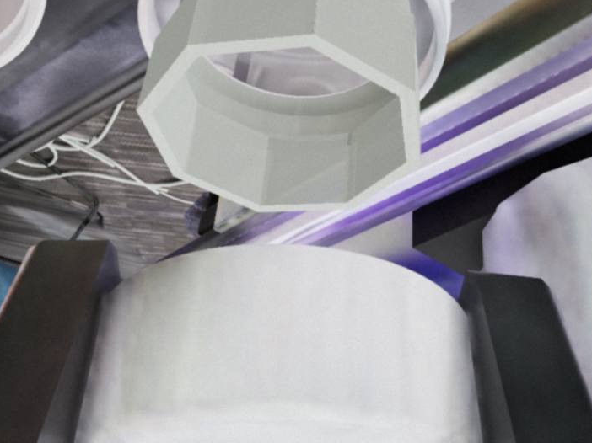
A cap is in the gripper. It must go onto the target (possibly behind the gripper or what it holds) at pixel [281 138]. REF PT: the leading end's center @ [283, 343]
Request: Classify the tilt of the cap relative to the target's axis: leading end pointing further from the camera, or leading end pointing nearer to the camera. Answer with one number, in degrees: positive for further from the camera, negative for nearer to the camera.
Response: 4
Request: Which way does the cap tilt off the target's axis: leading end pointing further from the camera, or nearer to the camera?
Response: further
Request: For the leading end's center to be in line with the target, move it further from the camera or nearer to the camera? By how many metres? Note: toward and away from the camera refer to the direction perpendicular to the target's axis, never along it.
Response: nearer, 0.0068 m
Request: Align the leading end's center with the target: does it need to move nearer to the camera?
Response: yes
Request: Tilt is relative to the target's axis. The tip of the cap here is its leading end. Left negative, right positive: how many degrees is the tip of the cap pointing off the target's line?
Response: -4°
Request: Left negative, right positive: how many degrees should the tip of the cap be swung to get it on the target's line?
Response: 4°
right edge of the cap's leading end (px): [465, 354]
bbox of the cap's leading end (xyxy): [97, 241, 470, 410]
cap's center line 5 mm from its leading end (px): [281, 394]
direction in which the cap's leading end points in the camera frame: [0.03, -0.80, 0.60]
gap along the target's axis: 0.0190 m
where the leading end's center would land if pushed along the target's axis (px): [300, 179]
